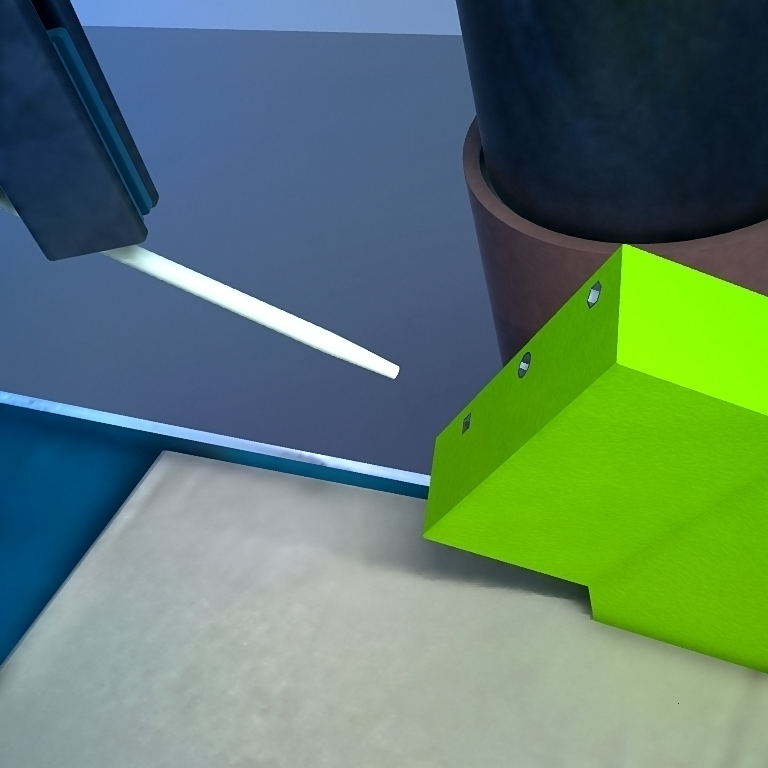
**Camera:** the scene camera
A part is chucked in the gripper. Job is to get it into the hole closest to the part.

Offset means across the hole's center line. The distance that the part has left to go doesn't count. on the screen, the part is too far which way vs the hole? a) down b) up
a

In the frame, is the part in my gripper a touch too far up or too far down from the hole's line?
down

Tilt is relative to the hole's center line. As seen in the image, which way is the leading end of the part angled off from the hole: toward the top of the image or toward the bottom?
bottom

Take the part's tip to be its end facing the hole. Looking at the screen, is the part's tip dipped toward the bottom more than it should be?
Yes

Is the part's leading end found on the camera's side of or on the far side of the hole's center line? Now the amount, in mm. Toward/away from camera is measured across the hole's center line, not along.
Far side, 3 mm

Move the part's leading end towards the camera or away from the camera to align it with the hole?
Towards

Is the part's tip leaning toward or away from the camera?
It's leaning away from the camera.

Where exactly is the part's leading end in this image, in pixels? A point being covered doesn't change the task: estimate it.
[397, 373]

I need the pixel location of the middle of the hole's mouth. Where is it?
[524, 365]

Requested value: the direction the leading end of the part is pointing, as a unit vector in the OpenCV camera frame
[0.87, 0.38, 0.30]

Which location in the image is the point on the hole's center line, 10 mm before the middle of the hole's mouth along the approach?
[485, 352]

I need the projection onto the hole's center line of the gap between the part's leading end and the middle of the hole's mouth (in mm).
28 mm

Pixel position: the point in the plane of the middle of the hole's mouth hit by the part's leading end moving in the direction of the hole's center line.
[505, 408]
